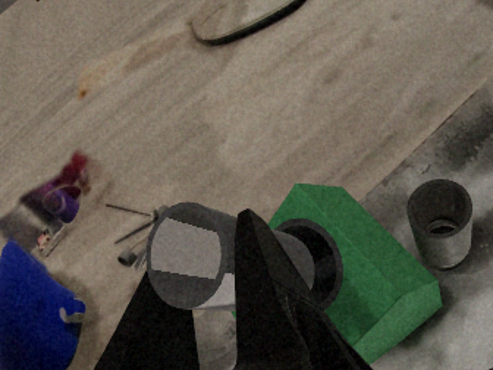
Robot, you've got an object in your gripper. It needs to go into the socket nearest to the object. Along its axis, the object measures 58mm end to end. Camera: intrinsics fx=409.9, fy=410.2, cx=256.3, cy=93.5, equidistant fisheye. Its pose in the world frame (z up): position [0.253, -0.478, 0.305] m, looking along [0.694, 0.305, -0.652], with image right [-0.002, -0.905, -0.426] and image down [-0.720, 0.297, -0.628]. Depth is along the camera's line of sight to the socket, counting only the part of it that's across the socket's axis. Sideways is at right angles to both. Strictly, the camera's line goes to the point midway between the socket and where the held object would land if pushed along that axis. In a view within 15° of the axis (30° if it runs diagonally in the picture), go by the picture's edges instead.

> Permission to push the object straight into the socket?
Not yet. Swing the object's back end 8° down in the image and 13° farther from the camera, pivoting on its leading end. Shift the object 2 mm farther from the camera. Then slide it straight in.

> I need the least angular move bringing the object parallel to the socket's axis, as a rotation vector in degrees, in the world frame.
[-14, -7, -2]

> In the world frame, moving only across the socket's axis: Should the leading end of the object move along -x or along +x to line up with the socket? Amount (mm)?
+x, 1 mm

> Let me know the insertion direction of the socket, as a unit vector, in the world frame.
[0.31, -0.36, -0.88]

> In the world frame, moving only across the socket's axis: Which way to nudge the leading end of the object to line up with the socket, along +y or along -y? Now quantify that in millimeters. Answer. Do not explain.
+y, 2 mm

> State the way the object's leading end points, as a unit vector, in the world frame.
[0.19, -0.14, -0.97]

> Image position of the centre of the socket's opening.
(300, 266)

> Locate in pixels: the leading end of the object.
(277, 271)

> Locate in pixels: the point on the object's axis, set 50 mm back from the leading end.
(199, 257)

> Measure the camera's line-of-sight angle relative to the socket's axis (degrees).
39°

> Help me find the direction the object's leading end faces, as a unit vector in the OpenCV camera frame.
[0.54, 0.43, 0.73]

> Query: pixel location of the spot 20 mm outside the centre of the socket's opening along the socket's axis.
(269, 270)

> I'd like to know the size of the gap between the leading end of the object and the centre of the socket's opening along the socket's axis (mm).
17 mm

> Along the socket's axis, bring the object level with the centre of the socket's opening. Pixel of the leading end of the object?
(303, 268)

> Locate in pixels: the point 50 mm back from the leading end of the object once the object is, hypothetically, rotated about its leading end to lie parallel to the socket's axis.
(176, 281)
